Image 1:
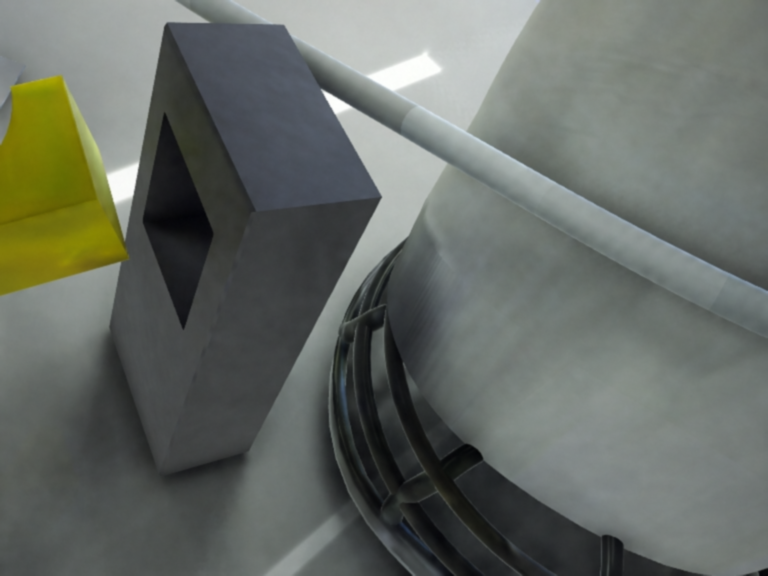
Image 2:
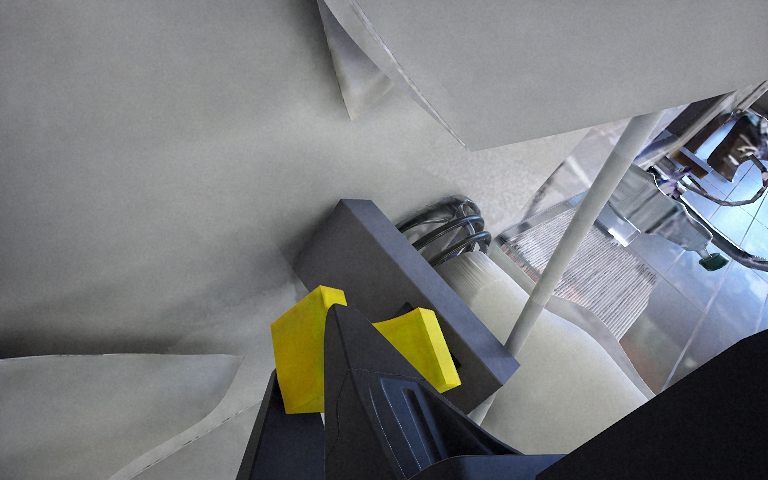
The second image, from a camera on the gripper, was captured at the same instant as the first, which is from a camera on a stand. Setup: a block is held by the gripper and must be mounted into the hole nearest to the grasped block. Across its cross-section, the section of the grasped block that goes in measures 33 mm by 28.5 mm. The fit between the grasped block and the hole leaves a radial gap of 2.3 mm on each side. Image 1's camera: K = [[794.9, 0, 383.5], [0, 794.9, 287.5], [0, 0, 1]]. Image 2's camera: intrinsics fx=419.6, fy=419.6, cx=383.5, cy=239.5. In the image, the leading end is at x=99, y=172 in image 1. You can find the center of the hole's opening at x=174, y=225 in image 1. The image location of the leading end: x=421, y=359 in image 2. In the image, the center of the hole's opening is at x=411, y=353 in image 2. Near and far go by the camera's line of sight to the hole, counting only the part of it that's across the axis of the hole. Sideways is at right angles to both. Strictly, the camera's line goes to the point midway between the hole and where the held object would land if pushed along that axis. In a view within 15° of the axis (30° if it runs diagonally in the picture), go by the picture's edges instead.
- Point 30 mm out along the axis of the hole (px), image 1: x=31, y=242
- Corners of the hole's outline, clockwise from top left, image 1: x=164, y=111, x=215, y=228, x=183, y=331, x=141, y=222
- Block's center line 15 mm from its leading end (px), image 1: x=27, y=191
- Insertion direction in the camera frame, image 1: [0.83, -0.16, 0.53]
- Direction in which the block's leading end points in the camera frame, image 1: [0.94, -0.29, 0.20]
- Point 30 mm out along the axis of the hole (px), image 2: x=374, y=374
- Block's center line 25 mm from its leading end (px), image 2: x=380, y=356
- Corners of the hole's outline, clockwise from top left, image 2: x=406, y=299, x=461, y=364, x=415, y=406, x=366, y=343
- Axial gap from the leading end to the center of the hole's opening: 14.1 mm
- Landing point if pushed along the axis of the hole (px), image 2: x=435, y=350
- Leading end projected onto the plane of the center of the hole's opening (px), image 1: x=163, y=167

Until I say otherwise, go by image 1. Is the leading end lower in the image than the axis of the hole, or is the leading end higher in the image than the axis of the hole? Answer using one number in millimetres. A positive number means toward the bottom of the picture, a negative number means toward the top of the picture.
-12.9

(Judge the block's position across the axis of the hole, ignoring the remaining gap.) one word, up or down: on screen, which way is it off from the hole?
up

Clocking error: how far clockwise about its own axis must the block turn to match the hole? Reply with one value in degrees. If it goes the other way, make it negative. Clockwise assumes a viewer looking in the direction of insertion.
-10.8

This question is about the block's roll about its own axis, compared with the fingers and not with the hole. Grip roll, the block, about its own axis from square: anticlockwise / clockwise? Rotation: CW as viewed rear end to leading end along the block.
Clockwise

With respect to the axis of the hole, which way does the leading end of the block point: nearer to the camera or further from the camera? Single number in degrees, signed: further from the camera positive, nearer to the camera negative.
-18.9

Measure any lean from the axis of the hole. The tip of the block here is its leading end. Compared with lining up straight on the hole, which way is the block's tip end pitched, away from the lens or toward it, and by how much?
Toward the lens, 18.9°

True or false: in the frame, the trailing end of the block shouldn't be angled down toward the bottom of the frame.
True

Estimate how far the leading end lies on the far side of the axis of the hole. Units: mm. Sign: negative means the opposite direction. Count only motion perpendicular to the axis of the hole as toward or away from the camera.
2.1

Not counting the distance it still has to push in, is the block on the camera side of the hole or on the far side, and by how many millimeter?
On the far side, 2.1 mm.

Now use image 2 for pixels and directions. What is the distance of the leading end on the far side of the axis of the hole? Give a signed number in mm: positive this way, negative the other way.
-12.3

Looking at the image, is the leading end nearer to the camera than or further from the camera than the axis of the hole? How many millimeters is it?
12.3 mm nearer
